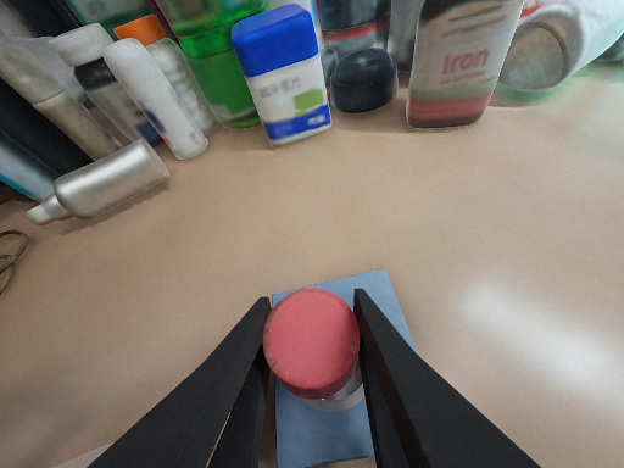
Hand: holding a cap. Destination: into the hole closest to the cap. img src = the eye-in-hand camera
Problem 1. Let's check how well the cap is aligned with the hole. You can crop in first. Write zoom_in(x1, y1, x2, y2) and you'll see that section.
zoom_in(190, 250, 380, 440)
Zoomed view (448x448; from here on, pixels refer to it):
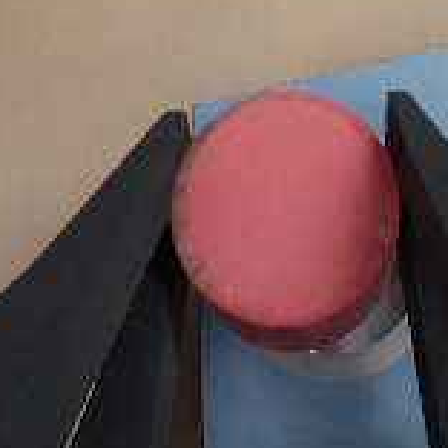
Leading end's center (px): [292, 228]
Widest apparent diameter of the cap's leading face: 221 px
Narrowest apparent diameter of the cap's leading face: 203 px
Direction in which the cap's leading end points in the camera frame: [0.08, 0.66, 0.75]

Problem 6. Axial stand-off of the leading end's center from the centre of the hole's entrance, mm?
Hard to tell from nearly end-on: probably 12 to 24 mm. A look from the side would help.
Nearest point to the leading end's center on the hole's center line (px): [311, 221]
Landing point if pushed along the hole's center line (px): [311, 247]

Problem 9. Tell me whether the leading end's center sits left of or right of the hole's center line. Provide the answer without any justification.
Left

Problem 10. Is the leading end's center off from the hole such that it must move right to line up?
Yes

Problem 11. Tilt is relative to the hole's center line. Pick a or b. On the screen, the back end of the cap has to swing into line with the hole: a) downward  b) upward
a

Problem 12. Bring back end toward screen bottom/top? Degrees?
Toward screen bottom, 4°

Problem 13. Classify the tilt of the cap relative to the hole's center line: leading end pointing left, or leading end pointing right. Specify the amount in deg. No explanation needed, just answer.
Left, 9 degrees

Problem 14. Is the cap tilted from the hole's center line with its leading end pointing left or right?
Left
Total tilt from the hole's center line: 10 degrees
